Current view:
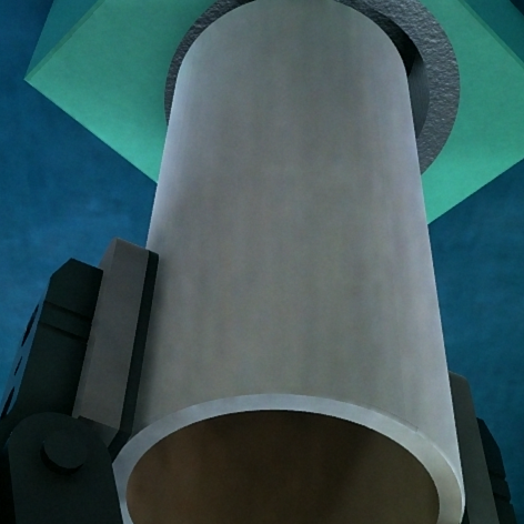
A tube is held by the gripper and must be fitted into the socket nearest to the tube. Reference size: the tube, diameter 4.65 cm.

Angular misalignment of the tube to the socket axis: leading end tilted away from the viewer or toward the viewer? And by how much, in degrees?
Toward, 2 deg

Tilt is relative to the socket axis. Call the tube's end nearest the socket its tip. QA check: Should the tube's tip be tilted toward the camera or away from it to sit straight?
The tip should be tilted 2° away from the camera.

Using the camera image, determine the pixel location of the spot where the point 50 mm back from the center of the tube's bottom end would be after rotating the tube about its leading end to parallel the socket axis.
[293, 262]

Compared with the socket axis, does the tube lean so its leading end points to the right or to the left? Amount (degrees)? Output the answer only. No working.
Right, 1 deg

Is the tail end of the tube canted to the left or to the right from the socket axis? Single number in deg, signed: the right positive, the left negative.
-1

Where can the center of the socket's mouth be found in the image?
[309, 106]

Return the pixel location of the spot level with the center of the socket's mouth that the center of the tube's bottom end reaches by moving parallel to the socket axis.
[289, 85]

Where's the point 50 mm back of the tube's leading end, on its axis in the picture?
[285, 268]

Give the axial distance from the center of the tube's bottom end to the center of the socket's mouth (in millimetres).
6.4 mm

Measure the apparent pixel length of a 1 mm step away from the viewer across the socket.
4.2

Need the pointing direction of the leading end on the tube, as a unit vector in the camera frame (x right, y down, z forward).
[0.09, -0.67, 0.74]

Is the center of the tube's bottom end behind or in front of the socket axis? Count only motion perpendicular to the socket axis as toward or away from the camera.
In front

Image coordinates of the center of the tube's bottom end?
[289, 101]
